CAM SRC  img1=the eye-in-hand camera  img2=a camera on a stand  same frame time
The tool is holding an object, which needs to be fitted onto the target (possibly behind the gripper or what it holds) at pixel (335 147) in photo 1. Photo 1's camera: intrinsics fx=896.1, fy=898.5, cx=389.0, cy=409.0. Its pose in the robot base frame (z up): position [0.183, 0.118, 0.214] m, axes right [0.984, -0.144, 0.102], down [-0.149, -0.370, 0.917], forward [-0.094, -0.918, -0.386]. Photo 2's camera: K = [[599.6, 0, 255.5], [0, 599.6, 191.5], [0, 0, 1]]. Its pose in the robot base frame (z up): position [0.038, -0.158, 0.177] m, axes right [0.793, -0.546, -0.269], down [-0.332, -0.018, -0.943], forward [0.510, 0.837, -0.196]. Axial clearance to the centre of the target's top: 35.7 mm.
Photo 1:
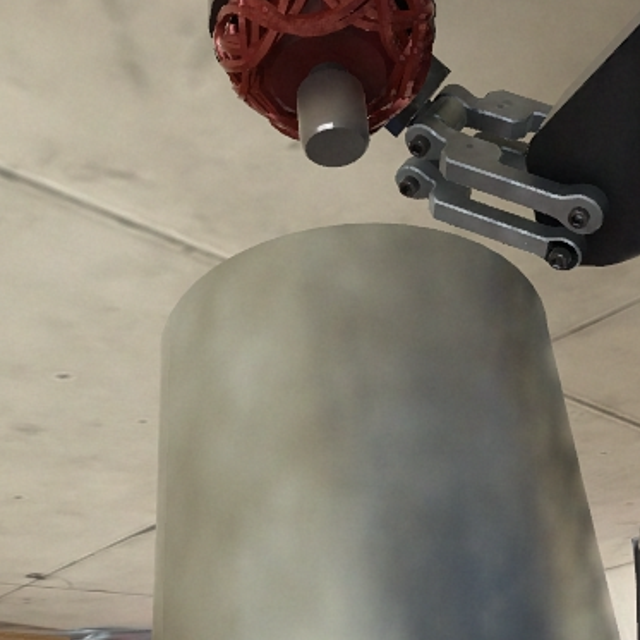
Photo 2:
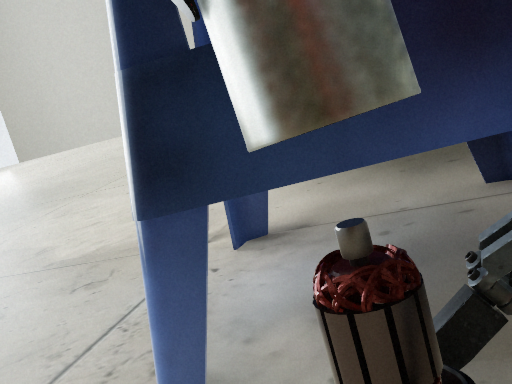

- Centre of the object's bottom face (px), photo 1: x=356, y=355
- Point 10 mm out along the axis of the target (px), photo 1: x=340, y=197
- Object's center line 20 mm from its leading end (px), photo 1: x=367, y=469
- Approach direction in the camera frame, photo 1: [-0.10, -0.92, 0.39]
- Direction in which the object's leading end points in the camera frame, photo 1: [-0.10, -0.85, 0.52]
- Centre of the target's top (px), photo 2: x=349, y=222
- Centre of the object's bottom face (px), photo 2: x=333, y=123
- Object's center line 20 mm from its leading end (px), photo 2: x=313, y=65
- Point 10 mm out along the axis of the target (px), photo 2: x=343, y=195
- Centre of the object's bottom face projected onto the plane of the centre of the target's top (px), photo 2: x=358, y=224
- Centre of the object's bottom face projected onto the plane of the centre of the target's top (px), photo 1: x=337, y=167
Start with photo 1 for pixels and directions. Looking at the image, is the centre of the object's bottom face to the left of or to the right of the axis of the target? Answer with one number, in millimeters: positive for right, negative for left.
0.0
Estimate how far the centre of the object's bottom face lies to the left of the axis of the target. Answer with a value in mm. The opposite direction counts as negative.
0.0
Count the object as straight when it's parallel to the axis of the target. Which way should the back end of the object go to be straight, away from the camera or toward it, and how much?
Away from the camera, 8 degrees.
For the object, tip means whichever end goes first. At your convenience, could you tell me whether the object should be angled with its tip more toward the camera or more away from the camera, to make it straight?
Toward
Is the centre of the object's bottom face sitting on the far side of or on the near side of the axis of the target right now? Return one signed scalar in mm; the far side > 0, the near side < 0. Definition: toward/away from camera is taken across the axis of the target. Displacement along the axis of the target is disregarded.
5.1
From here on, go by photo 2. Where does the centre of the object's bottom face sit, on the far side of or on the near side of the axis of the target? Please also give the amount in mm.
4.3 mm to the near side
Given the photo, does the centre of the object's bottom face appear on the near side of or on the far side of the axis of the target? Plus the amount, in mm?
4.3 mm to the near side
